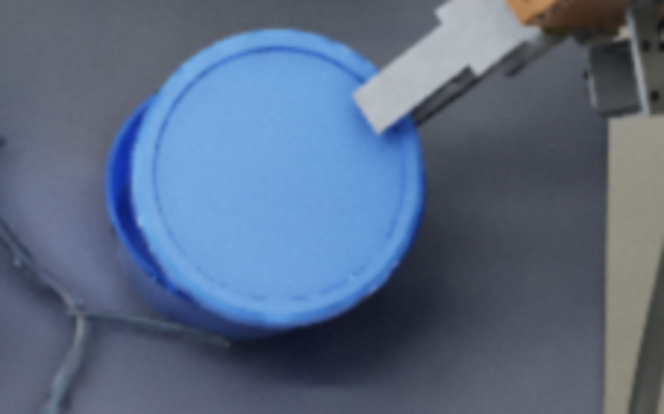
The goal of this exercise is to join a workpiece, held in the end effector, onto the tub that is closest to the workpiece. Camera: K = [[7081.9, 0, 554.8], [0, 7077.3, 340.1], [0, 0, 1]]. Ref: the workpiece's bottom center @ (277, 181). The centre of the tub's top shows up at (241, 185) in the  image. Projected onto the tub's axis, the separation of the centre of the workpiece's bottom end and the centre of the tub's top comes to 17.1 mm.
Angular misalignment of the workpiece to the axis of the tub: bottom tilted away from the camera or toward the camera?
Away
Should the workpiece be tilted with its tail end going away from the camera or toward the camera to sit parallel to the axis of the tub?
Away
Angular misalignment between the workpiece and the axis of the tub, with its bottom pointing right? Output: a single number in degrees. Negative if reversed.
-2
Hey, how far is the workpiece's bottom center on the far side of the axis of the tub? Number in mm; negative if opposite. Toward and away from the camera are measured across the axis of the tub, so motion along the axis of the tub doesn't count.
-6.8
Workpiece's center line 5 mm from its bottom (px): (278, 176)
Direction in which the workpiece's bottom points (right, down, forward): [-0.12, 0.32, 0.94]
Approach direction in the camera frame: [-0.11, 0.49, 0.86]
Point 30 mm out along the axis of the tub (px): (248, 137)
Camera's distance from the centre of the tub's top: 229.8 cm
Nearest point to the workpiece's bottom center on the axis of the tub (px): (245, 158)
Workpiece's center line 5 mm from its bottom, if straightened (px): (278, 173)
